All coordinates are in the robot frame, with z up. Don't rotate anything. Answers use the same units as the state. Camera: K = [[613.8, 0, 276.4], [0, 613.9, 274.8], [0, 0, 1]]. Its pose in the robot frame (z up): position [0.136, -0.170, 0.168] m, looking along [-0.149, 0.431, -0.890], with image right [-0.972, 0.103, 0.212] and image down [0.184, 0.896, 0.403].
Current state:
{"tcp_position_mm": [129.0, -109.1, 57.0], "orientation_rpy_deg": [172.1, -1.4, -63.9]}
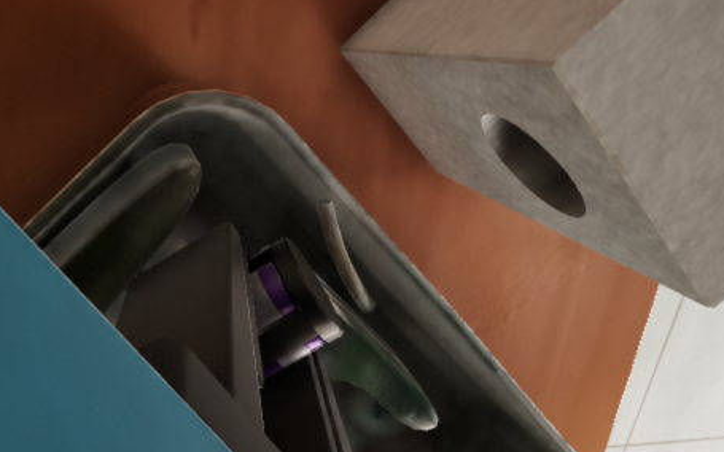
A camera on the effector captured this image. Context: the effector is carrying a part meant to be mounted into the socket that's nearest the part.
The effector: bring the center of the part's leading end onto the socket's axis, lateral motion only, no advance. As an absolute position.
[124.6, -103.0, 64.4]
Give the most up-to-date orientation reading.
[172.1, -1.4, -63.9]
